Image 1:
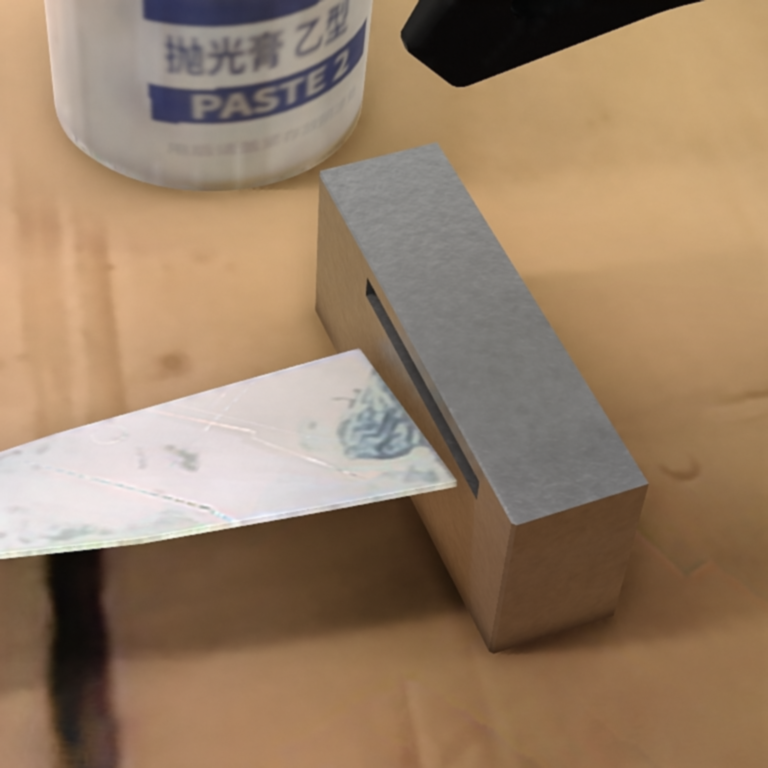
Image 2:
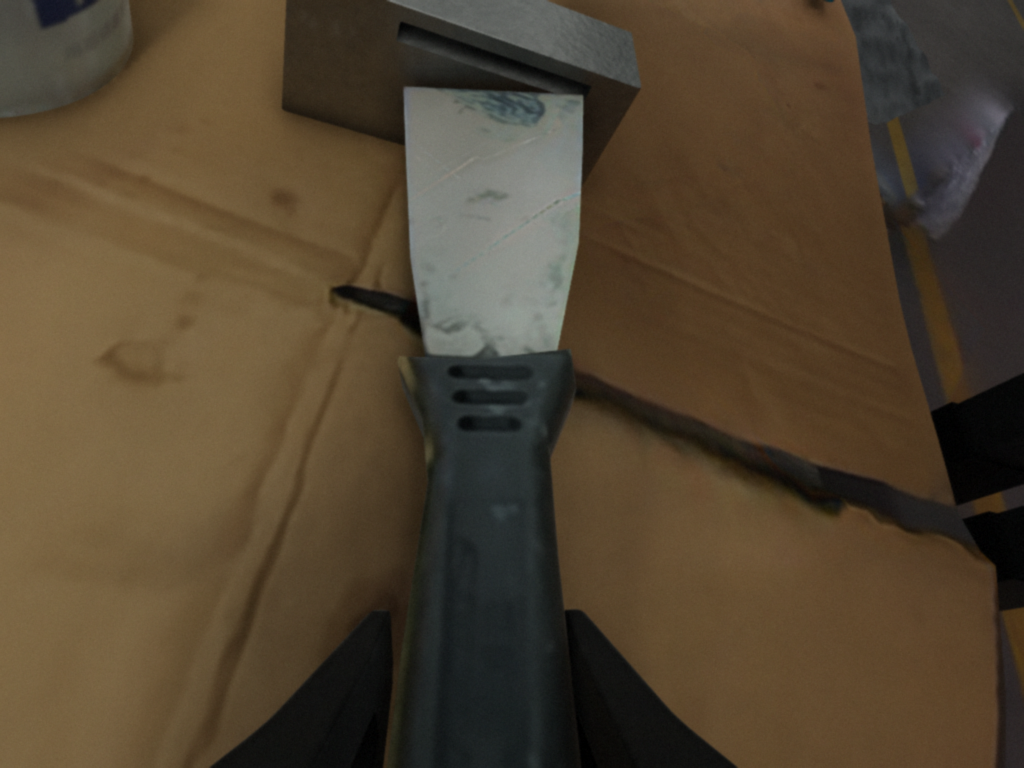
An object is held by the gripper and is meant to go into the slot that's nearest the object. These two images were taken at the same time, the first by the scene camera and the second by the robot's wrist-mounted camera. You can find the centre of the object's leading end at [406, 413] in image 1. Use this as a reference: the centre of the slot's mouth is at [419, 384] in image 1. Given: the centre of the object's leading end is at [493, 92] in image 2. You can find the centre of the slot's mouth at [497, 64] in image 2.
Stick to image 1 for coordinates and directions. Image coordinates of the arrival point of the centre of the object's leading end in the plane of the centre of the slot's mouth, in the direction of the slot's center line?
[419, 409]

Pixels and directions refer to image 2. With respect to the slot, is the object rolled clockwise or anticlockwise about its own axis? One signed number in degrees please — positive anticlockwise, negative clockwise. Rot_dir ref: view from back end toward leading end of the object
17

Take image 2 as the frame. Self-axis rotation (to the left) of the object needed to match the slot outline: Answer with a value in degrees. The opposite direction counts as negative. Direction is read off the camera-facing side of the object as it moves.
-17

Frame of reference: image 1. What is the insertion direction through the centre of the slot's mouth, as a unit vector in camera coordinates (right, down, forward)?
[0.92, -0.26, 0.28]

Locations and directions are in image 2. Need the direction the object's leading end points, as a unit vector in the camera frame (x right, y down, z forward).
[-0.01, -0.84, 0.55]

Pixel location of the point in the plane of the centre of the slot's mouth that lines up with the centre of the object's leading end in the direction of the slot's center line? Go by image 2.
[493, 85]

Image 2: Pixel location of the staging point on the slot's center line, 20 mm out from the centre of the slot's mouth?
[497, 111]

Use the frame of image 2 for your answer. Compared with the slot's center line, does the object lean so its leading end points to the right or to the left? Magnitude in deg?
0°

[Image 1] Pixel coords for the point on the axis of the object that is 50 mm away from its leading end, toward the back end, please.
[158, 468]

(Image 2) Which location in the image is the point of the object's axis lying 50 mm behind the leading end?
[491, 213]

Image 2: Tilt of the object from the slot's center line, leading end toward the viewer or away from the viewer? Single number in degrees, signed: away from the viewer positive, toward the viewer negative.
4

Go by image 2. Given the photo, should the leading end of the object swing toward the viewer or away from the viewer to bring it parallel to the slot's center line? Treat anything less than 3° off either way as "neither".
Toward

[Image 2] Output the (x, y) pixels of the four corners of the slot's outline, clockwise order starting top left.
[400, 21], [591, 86], [583, 102], [396, 40]

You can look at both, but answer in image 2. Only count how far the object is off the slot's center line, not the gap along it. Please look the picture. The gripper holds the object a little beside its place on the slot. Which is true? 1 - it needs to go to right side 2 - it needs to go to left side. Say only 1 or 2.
1

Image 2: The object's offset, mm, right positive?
-1.0 mm

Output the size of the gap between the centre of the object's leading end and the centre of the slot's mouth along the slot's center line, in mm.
2.9 mm

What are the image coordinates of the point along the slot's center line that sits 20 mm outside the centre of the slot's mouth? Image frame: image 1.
[323, 411]

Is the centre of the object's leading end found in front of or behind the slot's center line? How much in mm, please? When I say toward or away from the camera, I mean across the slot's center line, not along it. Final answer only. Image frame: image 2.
Behind, 6.4 mm

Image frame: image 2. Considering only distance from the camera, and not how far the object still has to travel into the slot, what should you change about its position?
Move it closer to the camera

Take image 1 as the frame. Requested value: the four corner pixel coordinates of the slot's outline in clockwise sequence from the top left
[367, 277], [479, 482], [476, 500], [365, 295]

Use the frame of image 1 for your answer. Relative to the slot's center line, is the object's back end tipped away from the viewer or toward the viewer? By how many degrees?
Toward, 2°

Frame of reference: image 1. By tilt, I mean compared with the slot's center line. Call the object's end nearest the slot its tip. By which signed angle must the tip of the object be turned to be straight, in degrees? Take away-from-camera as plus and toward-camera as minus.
-2°

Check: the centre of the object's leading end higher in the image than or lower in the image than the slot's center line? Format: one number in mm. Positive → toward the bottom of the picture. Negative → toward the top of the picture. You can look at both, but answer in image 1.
4.7

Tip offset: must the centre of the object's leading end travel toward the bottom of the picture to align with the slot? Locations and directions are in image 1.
No

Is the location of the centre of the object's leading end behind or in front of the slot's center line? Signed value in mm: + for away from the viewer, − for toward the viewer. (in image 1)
4.5

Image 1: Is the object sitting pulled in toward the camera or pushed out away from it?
Pushed out away from the camera, 4.5 mm.
